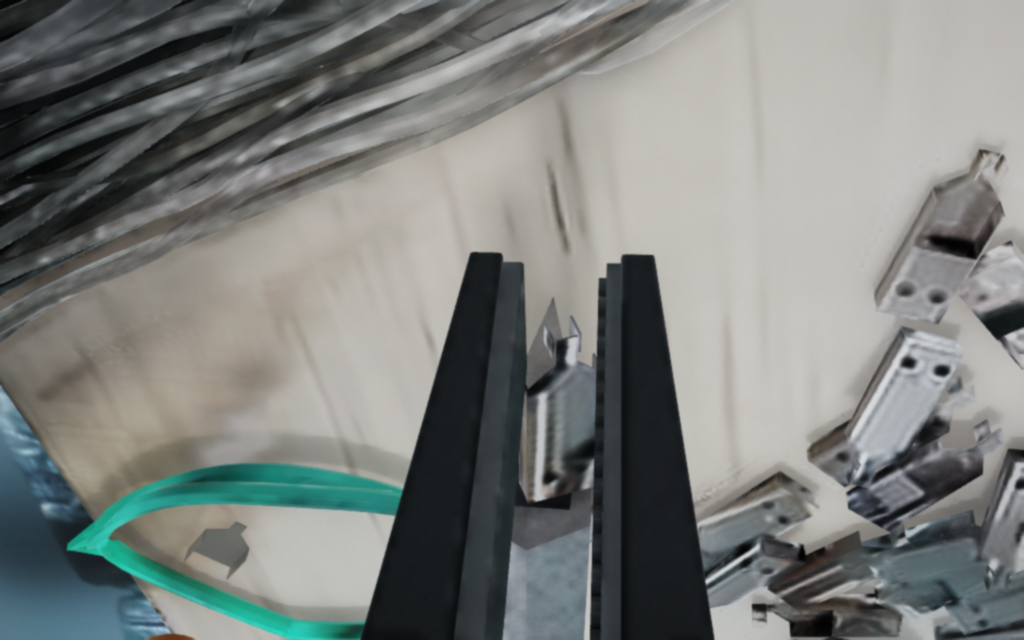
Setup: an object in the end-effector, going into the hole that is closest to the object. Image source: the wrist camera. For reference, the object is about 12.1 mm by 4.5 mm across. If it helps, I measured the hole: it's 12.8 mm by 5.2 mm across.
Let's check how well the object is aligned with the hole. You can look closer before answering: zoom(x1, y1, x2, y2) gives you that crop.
zoom(400, 240, 710, 550)
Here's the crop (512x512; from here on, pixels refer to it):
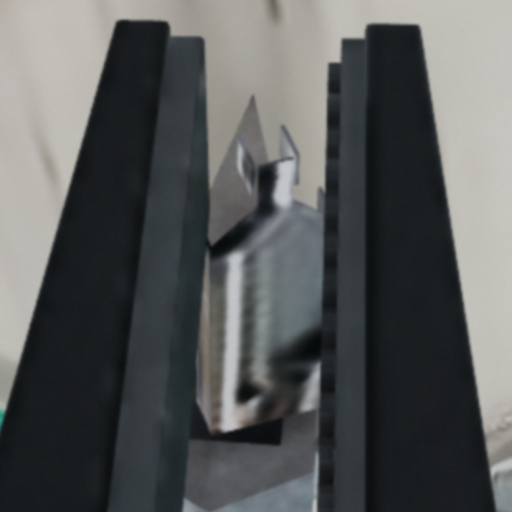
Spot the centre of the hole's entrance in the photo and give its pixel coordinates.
x=218, y=420
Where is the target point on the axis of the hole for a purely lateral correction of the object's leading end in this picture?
x=218, y=402
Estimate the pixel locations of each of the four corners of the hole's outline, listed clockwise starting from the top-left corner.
x=157, y=395, x=284, y=404, x=281, y=445, x=151, y=436
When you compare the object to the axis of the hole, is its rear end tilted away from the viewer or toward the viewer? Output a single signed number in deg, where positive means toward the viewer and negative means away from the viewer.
0
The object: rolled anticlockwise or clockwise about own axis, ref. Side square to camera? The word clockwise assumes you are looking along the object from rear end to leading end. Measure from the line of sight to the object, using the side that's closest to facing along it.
anticlockwise
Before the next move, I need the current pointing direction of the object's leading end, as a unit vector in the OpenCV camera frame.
[0.02, 0.73, 0.68]
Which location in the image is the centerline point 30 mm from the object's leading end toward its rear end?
x=267, y=187
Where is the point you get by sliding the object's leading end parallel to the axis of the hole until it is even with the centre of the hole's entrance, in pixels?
x=262, y=421
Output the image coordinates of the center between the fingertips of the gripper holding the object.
x=266, y=141
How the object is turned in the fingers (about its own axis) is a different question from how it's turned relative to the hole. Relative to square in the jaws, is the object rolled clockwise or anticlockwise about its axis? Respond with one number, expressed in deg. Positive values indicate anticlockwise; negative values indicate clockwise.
21
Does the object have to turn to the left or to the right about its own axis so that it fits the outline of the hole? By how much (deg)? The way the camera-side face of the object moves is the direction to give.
left, 23°
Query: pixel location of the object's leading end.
x=262, y=403
